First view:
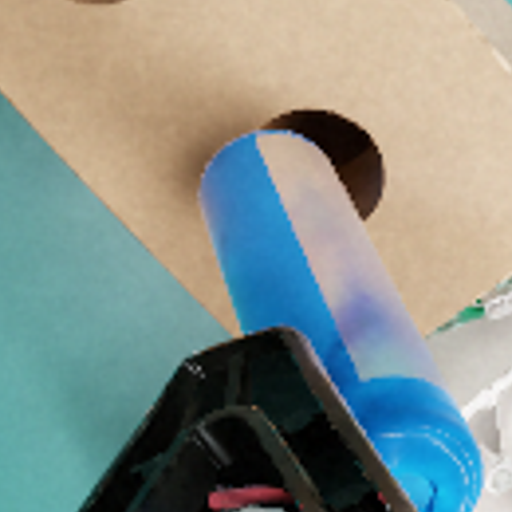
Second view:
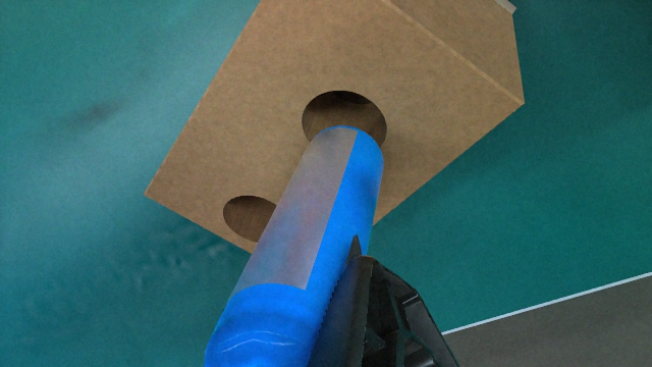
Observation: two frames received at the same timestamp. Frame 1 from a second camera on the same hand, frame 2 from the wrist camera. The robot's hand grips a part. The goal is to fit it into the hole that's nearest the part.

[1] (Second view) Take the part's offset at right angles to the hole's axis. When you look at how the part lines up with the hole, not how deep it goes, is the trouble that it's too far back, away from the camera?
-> Yes
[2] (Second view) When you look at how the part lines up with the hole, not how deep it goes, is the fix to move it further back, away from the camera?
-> No
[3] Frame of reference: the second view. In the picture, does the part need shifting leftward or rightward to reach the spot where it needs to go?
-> It needs shifting leftward.
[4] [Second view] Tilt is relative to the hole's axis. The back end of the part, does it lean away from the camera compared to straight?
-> No
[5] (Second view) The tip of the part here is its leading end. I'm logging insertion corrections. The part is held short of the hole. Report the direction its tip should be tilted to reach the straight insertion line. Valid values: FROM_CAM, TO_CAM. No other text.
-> TO_CAM
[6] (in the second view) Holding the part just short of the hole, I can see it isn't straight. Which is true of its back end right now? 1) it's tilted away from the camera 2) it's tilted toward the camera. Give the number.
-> 2
